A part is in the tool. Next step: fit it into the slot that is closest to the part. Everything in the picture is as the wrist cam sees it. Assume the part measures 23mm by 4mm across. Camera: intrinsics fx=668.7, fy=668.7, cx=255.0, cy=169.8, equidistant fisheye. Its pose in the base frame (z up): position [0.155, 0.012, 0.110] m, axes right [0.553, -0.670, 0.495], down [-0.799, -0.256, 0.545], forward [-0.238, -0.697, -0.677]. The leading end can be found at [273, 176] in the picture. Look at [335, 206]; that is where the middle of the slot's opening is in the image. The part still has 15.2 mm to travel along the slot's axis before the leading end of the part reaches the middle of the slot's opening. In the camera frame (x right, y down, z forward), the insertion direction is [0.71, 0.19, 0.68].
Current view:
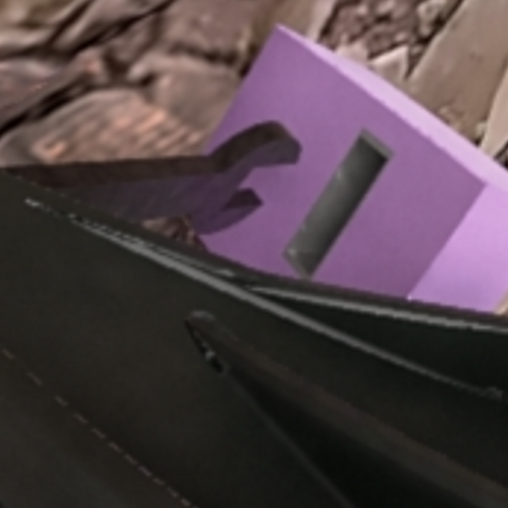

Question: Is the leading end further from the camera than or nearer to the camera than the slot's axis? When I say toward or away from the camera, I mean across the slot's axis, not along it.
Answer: further
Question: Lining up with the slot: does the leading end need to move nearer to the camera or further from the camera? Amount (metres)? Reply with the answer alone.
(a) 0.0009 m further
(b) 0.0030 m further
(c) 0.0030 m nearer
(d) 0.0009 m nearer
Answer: c
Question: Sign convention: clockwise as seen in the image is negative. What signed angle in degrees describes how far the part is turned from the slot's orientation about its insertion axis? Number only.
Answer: -11
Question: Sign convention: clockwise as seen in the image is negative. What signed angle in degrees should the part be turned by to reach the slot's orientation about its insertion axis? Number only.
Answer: 11
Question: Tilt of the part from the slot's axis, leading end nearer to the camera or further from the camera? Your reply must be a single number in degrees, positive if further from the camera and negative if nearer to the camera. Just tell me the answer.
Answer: 15
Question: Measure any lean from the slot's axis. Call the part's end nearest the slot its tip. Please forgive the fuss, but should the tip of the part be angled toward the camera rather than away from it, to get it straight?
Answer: Yes
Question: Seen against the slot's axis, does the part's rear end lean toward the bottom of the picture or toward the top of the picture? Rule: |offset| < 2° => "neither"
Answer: down
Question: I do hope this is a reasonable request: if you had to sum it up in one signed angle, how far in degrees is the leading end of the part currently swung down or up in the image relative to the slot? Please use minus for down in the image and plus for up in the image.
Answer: +12°
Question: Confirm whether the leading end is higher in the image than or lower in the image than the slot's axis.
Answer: higher
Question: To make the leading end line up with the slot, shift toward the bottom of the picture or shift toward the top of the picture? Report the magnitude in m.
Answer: down, 0.0026 m
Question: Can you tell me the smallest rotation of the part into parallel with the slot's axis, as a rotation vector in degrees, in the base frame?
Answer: [-18, -1, -5]
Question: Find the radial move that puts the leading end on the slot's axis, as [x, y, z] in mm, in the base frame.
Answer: [-1.2, -0.1, 3.8]
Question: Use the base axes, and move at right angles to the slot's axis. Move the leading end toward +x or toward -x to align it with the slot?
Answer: -x
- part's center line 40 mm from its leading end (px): [110, 194]
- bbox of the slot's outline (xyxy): [286, 135, 388, 276]
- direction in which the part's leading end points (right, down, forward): [0.56, -0.05, 0.83]
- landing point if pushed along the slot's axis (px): [327, 190]
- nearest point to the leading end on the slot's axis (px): [281, 193]
